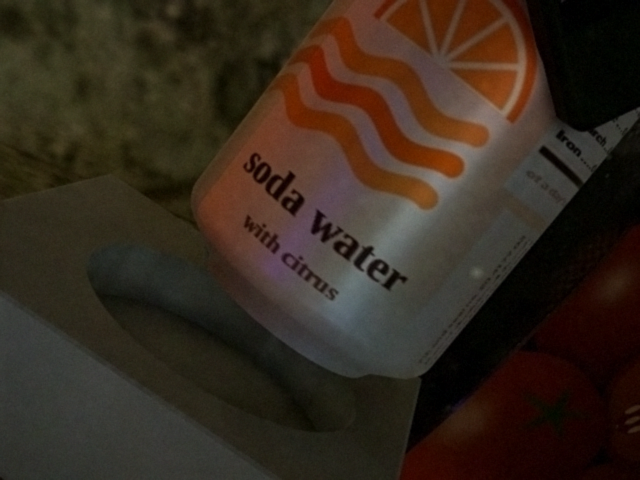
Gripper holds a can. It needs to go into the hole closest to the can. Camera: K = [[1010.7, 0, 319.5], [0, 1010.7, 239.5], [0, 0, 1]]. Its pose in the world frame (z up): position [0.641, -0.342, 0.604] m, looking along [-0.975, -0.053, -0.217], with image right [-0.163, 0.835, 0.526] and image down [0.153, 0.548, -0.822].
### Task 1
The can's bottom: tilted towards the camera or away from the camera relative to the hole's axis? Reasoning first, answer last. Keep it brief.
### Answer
If it were straight, the can would be seen about 73° from end-on
It's seen about 77° from end-on
Its back end leans 77 - 73 = 4° away from the camera, so its bottom points towards the camera
Answer: Towards
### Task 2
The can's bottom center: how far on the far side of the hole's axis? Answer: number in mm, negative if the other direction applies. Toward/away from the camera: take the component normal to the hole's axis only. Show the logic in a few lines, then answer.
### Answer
Bottom at (284, 310), hole at (226, 332)
Gap along the axis ≈ 12.6 mm
Pushed straight in, it lands at (255, 355)
Its miss has a component of 4.0 px towards the camera
Scale that way ≈ 1.49 px/mm
Offset = 4.0 / 1.49 = 2.7 mm
Answer: -2.7
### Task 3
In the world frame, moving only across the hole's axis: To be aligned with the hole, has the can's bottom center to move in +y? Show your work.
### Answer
Move right ≈ -8.5 mm, along [-0.07, 1.00, 0.00]
Move away from the camera ≈ 2.7 mm, along [-1.00, -0.07, 0.00]
y: -8.5 × 1.0 + 2.7 × -0.07 = -8.7 mm
Answer: No
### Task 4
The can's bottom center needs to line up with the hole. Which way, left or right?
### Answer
Left
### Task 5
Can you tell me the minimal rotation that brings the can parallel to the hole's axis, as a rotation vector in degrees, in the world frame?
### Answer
[5, 4, 0]
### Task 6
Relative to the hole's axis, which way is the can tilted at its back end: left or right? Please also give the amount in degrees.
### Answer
Right, 6°
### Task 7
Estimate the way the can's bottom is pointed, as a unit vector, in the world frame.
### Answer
[0.07, -0.10, -0.99]
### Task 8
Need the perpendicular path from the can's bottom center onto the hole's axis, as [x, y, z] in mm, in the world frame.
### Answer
[-2.1, -8.7, 0.0]
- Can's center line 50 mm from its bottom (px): (423, 135)
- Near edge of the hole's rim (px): (190, 382)
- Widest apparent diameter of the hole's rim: 311 px
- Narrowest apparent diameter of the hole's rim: 106 px
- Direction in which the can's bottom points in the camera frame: [-0.61, 0.78, 0.15]
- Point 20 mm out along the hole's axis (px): (271, 261)
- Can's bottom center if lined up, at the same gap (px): (254, 287)
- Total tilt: 7°
